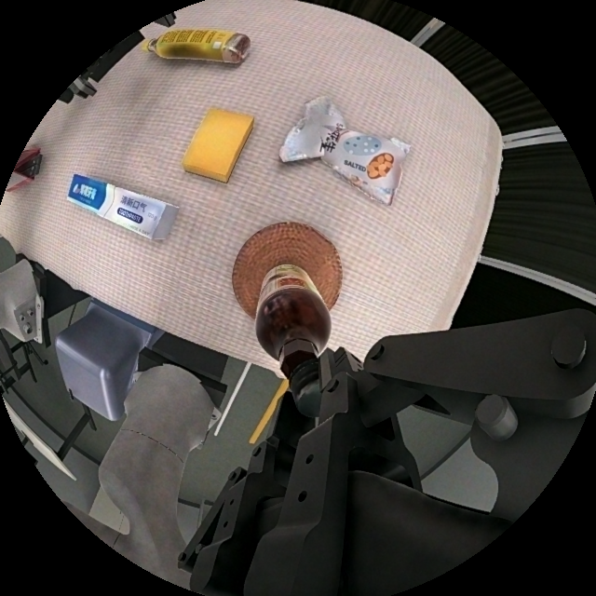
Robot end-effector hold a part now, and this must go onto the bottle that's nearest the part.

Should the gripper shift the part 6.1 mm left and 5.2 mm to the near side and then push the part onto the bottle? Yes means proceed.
No. Swing the part's rear end 7.1 deg left and 4.2 deg to the near side, pivoting on its leading end. Then make that move, and guide it straight on.

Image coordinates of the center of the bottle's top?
(300, 367)

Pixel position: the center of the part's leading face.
(314, 378)

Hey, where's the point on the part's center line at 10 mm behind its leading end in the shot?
(319, 390)

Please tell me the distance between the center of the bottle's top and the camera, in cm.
12.6 cm

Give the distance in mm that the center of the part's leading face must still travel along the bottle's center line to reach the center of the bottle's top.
6.7 mm

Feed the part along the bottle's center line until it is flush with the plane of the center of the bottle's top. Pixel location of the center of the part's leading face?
(312, 371)

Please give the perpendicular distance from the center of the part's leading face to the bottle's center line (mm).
8.0
